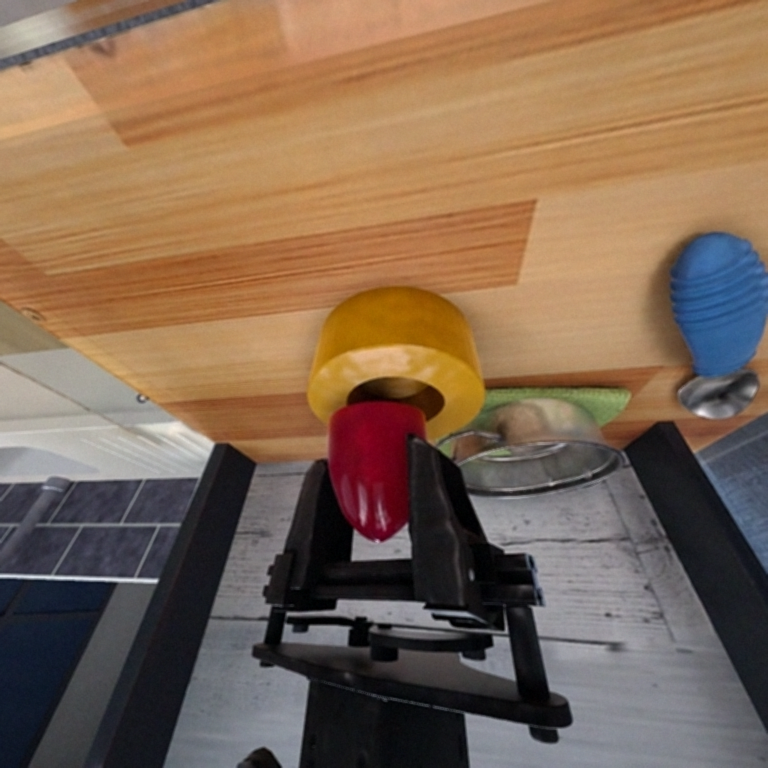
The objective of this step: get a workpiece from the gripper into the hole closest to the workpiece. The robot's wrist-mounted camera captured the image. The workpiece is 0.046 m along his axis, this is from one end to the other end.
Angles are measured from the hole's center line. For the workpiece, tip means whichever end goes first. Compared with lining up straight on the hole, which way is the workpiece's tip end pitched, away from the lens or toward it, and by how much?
Toward the lens, 7°
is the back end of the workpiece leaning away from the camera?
yes
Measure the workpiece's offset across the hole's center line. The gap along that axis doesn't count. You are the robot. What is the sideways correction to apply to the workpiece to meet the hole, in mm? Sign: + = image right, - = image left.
+7.9 mm
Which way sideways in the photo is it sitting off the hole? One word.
left
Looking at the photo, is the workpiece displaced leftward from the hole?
Yes
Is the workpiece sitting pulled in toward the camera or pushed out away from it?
Pushed out away from the camera, 3.0 mm.
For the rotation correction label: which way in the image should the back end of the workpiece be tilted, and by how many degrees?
Left, 5°
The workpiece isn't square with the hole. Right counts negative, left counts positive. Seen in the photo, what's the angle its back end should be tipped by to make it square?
5°
